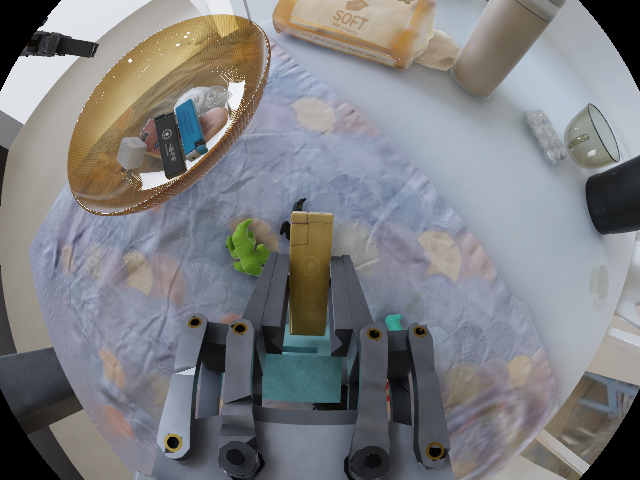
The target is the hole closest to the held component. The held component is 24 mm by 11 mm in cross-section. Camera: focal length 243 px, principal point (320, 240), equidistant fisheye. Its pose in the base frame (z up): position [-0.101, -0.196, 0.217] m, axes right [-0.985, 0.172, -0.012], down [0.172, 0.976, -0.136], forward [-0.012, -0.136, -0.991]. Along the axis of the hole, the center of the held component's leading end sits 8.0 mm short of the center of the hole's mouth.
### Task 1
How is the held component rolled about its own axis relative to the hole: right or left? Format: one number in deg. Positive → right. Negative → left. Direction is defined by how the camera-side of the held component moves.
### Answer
3.7
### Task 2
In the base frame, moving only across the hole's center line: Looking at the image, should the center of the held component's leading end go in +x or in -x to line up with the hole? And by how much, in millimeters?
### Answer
4.1 mm +x
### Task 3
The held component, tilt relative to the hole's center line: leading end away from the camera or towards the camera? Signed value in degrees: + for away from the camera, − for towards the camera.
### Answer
21.0
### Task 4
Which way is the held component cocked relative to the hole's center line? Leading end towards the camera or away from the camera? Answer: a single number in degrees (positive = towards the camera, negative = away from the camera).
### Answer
-21.0
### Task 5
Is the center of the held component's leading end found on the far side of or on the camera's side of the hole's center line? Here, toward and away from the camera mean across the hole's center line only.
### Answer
far side
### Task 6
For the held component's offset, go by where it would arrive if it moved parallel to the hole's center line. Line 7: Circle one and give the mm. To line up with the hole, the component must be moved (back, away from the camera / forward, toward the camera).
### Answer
Forward, toward the camera, 15.0 mm
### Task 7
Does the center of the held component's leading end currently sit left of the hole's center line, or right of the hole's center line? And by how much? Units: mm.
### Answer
5.4 mm right
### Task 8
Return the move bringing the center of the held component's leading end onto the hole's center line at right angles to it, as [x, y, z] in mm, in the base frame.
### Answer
[4.1, -0.8, 15.4]
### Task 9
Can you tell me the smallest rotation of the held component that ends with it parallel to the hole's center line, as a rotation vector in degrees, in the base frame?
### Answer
[20, -4, 2]
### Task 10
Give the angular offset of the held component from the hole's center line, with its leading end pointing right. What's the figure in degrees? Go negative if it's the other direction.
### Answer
-0.5
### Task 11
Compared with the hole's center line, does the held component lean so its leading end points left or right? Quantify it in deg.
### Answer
0.5 deg left
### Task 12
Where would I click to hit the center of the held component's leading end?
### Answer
(307, 332)
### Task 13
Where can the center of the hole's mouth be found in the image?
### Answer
(298, 349)
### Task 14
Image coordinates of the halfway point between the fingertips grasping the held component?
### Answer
(309, 271)
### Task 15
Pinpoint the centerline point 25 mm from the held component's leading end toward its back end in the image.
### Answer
(308, 299)
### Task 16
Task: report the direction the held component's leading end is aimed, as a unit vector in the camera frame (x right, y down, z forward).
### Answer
[-0.05, 0.97, 0.23]
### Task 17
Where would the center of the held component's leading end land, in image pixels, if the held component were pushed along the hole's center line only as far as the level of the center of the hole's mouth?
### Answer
(307, 343)
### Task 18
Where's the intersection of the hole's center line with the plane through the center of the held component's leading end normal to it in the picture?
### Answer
(298, 337)
